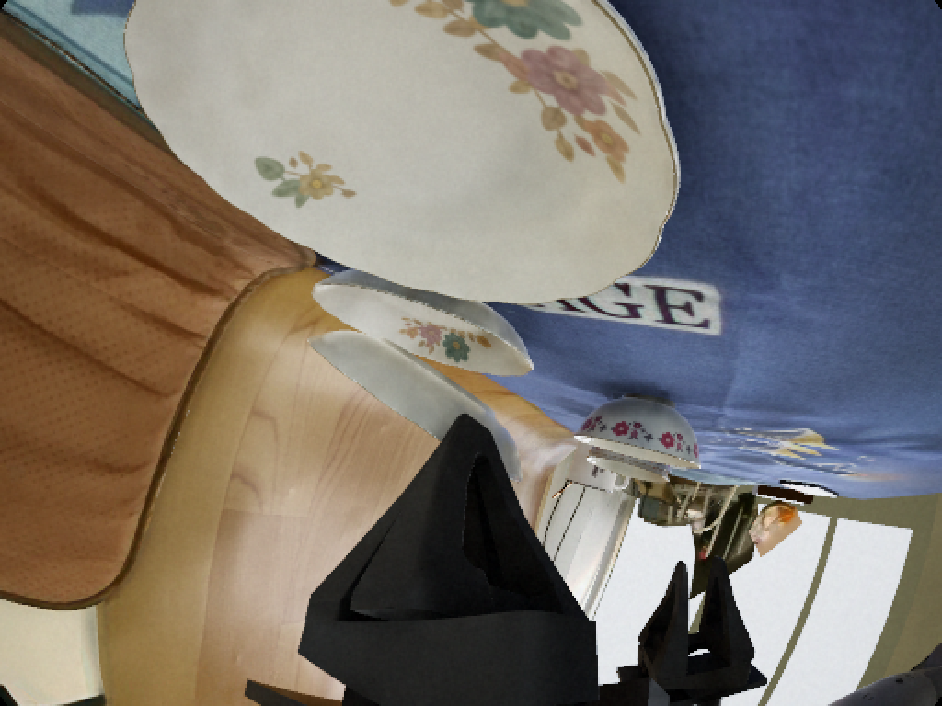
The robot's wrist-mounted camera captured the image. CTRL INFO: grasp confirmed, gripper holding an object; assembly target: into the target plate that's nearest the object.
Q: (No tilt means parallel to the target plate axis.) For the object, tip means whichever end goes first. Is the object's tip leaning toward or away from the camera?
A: It's leaning toward the camera.
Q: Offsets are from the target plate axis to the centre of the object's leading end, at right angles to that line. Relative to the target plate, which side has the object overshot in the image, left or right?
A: Right
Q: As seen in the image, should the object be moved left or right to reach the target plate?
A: Left
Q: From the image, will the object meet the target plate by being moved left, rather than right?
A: Yes
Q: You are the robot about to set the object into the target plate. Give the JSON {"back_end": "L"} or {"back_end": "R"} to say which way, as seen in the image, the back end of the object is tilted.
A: {"back_end": "L"}
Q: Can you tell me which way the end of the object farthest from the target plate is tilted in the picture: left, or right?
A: Left
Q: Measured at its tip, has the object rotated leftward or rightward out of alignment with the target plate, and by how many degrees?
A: Rightward, 15°
